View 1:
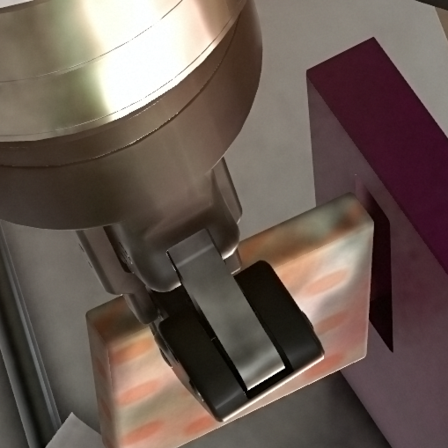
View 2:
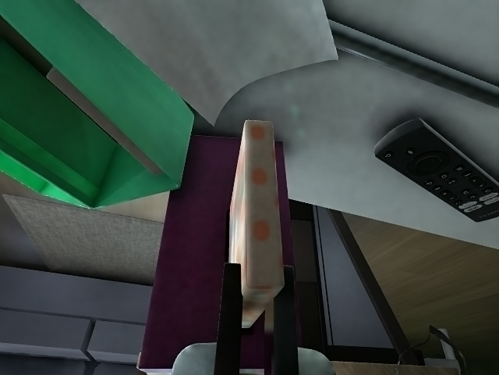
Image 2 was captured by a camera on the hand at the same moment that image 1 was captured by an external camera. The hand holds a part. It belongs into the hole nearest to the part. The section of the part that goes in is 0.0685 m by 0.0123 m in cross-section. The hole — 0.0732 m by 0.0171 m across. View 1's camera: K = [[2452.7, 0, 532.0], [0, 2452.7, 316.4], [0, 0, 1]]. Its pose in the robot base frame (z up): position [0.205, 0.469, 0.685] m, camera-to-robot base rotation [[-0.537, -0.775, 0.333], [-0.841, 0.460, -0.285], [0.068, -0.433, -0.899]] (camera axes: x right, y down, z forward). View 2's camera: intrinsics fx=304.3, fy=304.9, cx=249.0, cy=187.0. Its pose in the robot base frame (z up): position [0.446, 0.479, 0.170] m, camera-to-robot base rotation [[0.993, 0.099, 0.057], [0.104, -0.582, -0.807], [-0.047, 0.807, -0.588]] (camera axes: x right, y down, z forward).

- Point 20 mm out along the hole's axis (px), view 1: (309, 301)
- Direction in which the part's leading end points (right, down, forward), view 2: [-0.10, 0.53, 0.84]
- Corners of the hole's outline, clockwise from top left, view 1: (355, 171), (389, 220), (393, 355), (361, 309)
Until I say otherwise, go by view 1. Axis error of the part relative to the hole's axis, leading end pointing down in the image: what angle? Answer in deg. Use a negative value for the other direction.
1.3
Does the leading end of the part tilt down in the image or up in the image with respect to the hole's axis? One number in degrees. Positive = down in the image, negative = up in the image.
1.3
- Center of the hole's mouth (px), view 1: (375, 267)
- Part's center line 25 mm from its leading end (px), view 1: (278, 317)
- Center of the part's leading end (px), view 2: (239, 261)
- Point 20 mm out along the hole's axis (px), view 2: (242, 250)
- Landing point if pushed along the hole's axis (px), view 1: (375, 268)
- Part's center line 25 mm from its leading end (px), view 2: (242, 245)
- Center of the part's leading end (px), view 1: (360, 276)
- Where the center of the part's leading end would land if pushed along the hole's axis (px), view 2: (238, 264)
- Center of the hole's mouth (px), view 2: (239, 264)
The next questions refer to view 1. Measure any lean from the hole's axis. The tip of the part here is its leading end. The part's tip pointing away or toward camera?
away
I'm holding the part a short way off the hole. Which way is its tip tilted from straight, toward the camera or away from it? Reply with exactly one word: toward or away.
away
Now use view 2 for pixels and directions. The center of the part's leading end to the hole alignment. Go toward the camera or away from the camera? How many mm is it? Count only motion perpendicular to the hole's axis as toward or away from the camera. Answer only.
0.1 mm away
